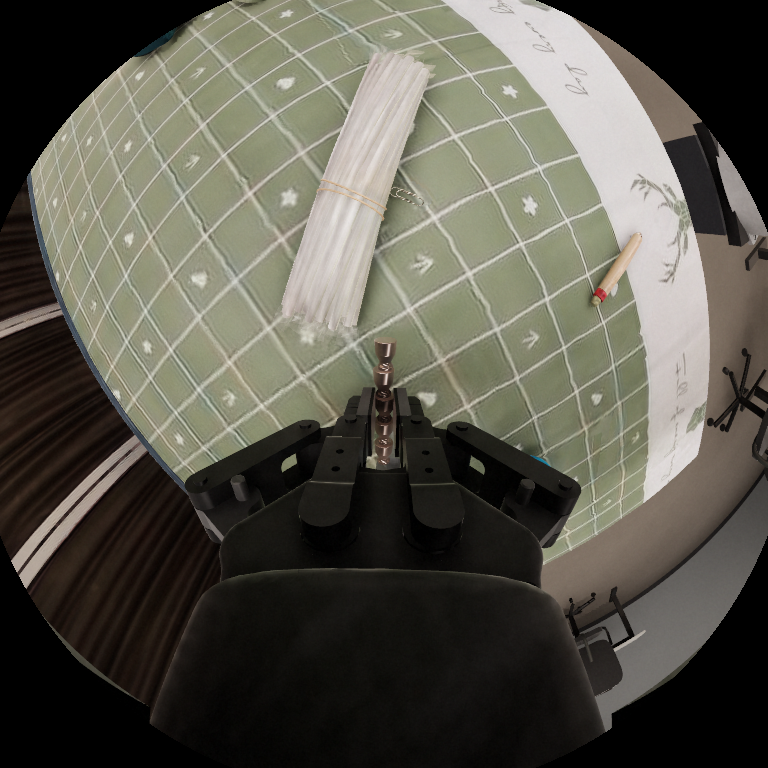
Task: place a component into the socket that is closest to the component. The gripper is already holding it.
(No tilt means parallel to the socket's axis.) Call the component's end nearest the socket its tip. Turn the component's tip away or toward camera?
toward

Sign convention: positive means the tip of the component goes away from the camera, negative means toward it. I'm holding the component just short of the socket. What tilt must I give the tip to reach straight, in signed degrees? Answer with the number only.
-3

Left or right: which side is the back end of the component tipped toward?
Right

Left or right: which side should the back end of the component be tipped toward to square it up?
Left

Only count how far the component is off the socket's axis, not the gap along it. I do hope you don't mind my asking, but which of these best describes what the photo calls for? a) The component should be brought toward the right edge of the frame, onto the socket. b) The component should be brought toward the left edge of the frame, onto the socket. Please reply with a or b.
a

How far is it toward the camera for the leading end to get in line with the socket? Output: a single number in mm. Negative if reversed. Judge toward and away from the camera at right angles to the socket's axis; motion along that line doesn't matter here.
-1.7
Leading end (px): (383, 461)
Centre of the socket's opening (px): (392, 463)
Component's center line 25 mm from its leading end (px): (383, 429)
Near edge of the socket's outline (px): (393, 469)
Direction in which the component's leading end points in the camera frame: [-0.01, 0.90, 0.43]
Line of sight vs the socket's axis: 51 degrees
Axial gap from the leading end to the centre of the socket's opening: 3.7 mm
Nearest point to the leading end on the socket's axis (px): (392, 459)
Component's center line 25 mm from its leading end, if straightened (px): (380, 428)
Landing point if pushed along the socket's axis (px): (384, 465)
